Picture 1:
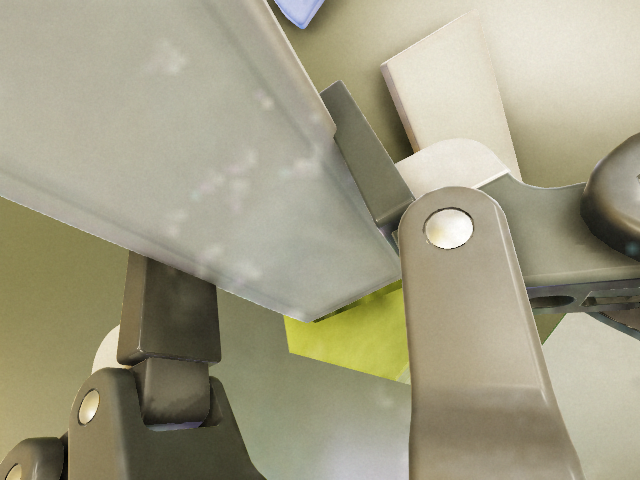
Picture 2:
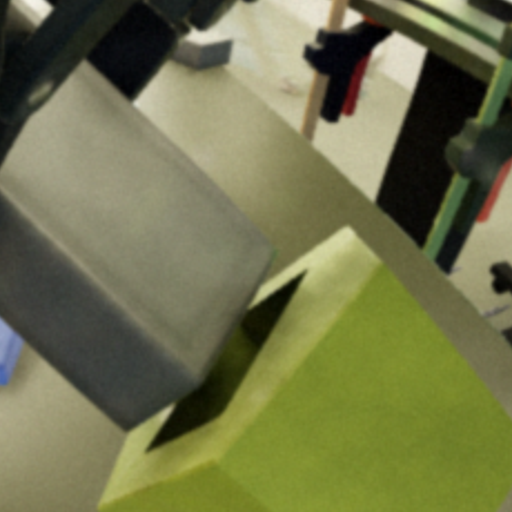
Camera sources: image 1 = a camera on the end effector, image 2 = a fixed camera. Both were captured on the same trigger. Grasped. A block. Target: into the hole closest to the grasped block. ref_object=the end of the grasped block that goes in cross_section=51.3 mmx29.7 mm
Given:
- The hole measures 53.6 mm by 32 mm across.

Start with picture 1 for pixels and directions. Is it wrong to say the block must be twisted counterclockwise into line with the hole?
Yes
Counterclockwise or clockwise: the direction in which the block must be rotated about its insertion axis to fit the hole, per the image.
clockwise
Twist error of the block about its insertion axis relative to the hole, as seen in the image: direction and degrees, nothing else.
counterclockwise 3°
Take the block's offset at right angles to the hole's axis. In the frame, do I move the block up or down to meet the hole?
up
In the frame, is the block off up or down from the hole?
down
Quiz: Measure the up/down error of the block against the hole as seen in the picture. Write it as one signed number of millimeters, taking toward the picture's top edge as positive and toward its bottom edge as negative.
-2.7 mm
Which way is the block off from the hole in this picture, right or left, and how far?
Left, 1.9 mm
